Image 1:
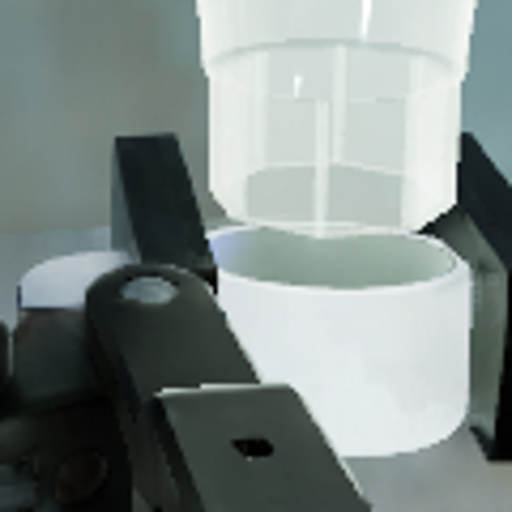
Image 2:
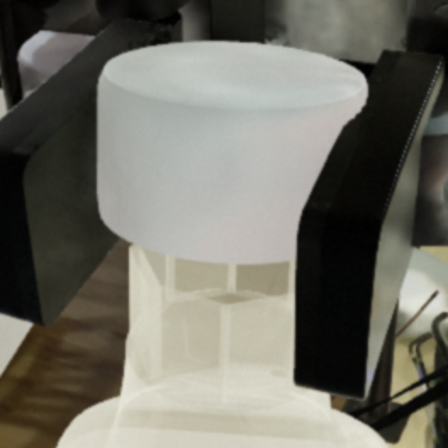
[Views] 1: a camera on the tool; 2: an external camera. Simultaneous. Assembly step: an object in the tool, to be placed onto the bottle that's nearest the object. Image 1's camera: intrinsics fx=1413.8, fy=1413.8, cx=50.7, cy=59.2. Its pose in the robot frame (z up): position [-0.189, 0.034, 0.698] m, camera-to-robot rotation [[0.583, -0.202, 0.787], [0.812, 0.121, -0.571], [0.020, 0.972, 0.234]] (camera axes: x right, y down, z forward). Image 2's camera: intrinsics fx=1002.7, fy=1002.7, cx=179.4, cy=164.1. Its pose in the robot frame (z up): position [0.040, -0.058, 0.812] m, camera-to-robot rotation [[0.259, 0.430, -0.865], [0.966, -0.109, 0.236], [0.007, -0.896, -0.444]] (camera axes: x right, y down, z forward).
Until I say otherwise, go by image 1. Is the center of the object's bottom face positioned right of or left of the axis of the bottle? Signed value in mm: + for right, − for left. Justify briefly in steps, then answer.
Leading end at [324, 254], bottle at [329, 195]
Gap along the axis ≈ 7.4 mm
Pushed straight on, it lands at [326, 188]
Its miss has a component of 3.4 px left
Scale that way ≈ 9.71 px/mm
Offset = 3.4 / 9.71 = 0.4 mm
Answer: -0.4
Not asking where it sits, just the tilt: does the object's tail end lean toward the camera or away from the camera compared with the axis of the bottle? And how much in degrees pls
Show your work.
Leading end at [324, 254]
10 mm back along its center line: [322, 344]
If it were straight, that would be at [322, 340]
The difference has a component of 4.7 px toward the camera
At about 3.93 px/mm, that's 4.7 / 3.93 = 1.2 mm
Its tail end leans asin(1.2 / 10) = 7° that way, so its leading end points away from the camera
Answer: 7° toward
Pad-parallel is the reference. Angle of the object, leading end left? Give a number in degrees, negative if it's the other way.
0
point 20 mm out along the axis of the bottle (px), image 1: [324, 372]
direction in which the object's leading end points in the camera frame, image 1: [-0.01, -0.99, -0.12]
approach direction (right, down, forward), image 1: [-0.02, -0.97, -0.23]
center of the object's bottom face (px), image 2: [227, 209]
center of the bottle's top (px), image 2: [230, 253]
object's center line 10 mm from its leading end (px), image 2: [231, 127]
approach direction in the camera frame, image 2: [-0.01, 0.90, 0.44]
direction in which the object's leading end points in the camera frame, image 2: [-0.03, 0.94, 0.34]
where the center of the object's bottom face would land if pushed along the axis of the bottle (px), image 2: [225, 262]
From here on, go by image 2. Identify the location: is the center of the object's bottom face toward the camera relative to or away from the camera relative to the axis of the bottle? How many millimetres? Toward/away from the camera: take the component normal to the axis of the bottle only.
2.2 mm toward
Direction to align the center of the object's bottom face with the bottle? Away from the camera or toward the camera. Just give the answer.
away
